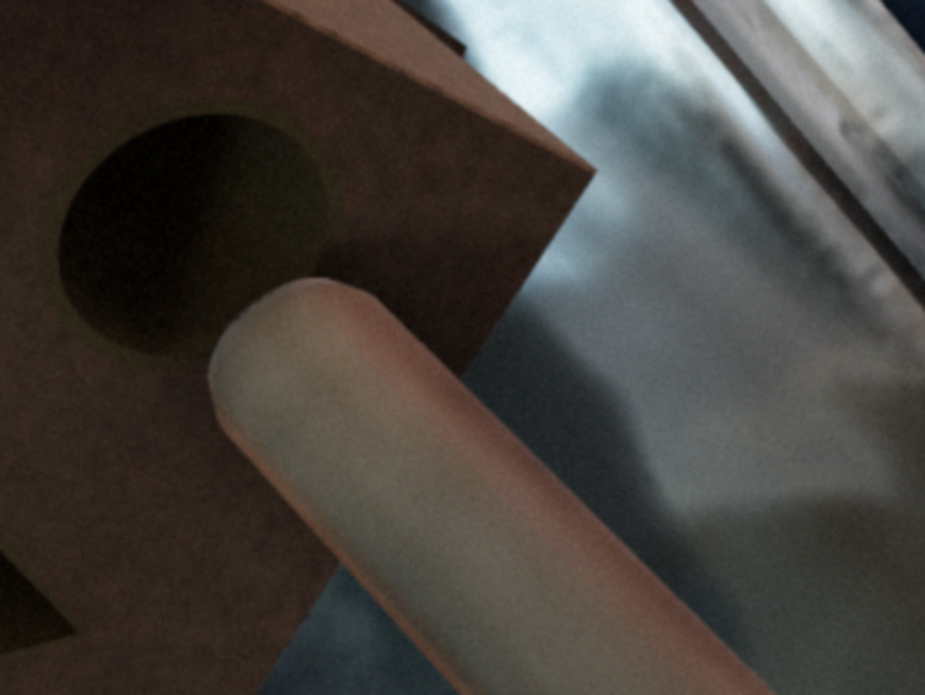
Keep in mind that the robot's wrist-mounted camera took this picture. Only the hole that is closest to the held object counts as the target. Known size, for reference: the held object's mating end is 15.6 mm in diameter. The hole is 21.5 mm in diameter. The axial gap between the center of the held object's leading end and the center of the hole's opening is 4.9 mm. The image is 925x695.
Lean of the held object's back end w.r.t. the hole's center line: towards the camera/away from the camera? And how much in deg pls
13.8 degrees away

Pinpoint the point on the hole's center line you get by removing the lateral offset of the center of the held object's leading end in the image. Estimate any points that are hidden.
(223, 265)

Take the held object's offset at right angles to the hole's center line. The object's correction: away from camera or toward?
Toward the camera.

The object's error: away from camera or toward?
Away from the camera.

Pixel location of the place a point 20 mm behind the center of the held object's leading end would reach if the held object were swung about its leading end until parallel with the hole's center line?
(377, 461)

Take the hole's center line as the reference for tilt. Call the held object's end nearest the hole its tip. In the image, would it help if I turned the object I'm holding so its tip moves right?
Yes

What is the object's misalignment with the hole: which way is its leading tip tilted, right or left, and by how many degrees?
Left, 3.0 degrees

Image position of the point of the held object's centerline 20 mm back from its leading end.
(414, 483)

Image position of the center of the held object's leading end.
(270, 330)

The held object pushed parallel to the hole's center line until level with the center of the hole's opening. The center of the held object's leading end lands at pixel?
(246, 302)

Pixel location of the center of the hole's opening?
(199, 237)
